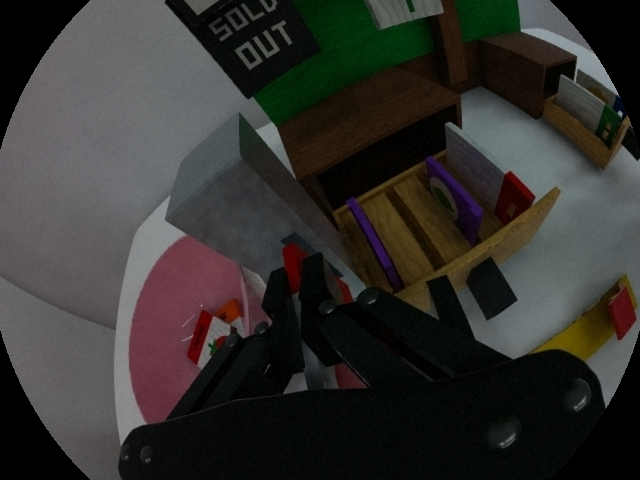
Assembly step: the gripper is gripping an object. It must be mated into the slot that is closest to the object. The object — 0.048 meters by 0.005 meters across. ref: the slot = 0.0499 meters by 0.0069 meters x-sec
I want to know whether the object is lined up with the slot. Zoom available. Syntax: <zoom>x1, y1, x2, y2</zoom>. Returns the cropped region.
<zoom>180, 170, 410, 400</zoom>
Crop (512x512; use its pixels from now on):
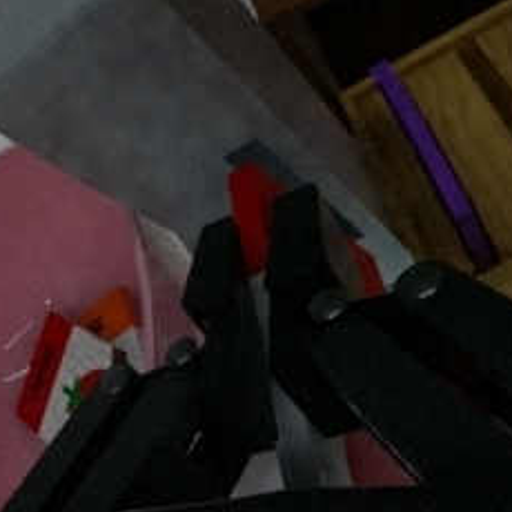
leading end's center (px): [313, 223]
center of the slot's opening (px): [307, 204]
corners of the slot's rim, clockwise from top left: [221, 158], [256, 137], [365, 235], [340, 248]
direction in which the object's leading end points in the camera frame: [-0.22, -0.75, 0.62]
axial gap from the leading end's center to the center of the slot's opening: 5.4 mm
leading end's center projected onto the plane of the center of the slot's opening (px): [305, 200]
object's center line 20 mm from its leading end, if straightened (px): [347, 317]
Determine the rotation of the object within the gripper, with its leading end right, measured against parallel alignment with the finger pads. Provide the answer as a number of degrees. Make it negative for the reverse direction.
0.0
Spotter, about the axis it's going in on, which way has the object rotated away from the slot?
Counterclockwise
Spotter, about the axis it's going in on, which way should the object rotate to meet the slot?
Clockwise
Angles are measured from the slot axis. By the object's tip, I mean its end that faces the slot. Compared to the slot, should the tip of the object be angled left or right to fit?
Left.
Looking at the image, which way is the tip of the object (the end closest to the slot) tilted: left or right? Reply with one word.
right
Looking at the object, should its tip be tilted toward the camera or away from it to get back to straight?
toward
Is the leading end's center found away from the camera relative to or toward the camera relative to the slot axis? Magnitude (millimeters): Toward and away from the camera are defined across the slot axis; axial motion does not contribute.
1.6 mm toward
